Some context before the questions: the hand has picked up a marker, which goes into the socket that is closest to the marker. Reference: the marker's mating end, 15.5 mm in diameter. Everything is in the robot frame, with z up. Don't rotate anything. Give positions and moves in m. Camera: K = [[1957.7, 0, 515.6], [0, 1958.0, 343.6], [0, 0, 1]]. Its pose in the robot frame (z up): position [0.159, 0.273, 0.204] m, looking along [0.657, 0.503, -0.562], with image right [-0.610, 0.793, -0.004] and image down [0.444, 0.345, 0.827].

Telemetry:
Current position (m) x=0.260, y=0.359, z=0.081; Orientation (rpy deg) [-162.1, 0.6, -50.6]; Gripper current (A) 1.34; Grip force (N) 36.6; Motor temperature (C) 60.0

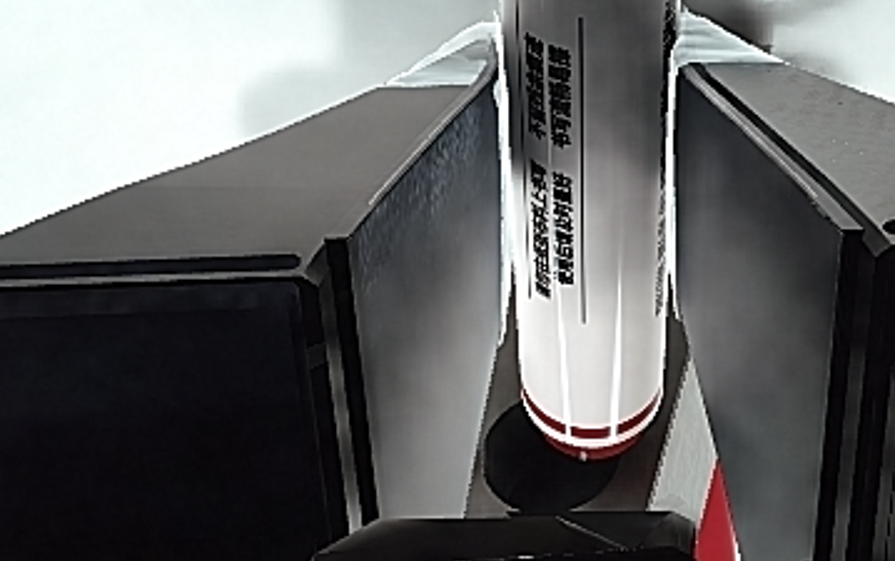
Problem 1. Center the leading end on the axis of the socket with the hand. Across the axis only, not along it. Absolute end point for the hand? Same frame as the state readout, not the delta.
x=0.264, y=0.355, z=0.083
